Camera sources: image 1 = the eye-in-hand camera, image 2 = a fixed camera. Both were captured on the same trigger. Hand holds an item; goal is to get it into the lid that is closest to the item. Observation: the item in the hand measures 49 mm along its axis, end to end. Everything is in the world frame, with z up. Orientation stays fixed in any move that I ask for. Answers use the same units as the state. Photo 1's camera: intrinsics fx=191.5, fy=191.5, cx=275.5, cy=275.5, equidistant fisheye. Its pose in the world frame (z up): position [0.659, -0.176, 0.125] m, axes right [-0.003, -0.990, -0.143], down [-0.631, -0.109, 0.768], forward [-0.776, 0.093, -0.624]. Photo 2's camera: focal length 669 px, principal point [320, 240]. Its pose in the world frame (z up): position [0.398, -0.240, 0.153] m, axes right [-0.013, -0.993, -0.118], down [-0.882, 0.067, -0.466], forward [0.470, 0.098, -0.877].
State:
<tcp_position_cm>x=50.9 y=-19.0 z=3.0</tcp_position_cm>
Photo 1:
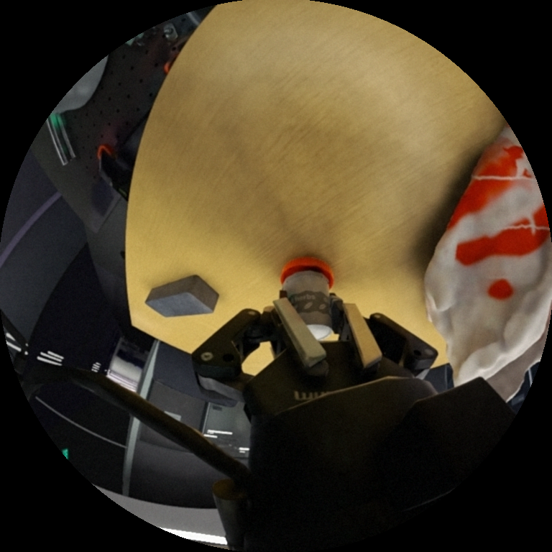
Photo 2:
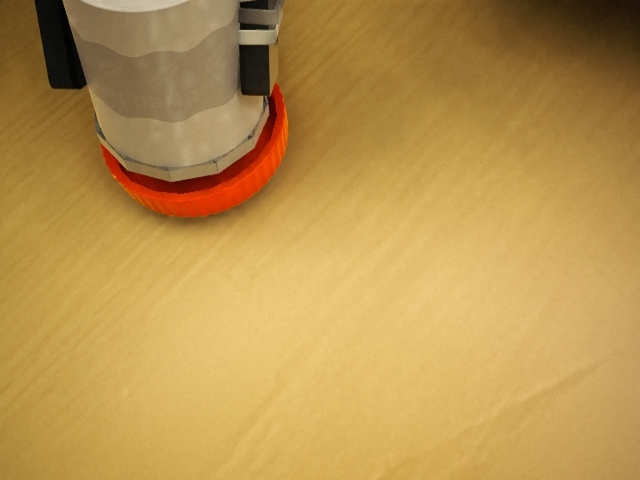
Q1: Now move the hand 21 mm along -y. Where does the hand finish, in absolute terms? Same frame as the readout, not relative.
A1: x=50.9 y=-21.1 z=3.0

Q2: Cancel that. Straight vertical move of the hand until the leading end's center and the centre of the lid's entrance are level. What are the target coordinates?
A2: x=50.9 y=-19.0 z=2.5
